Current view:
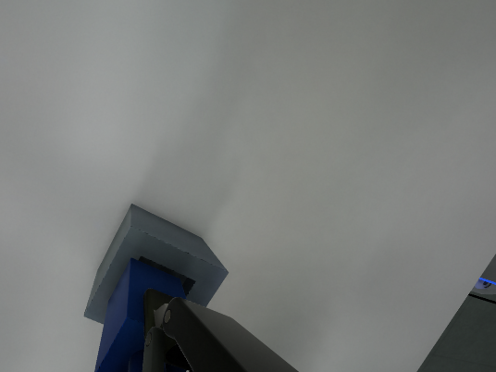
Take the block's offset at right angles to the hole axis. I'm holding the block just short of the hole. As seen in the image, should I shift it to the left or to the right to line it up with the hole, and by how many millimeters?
To the right, 8.2 mm

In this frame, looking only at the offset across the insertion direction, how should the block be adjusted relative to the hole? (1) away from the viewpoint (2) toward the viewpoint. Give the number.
1

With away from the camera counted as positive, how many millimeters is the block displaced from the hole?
-5.0 mm

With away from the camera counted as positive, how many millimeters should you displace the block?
5.0 mm
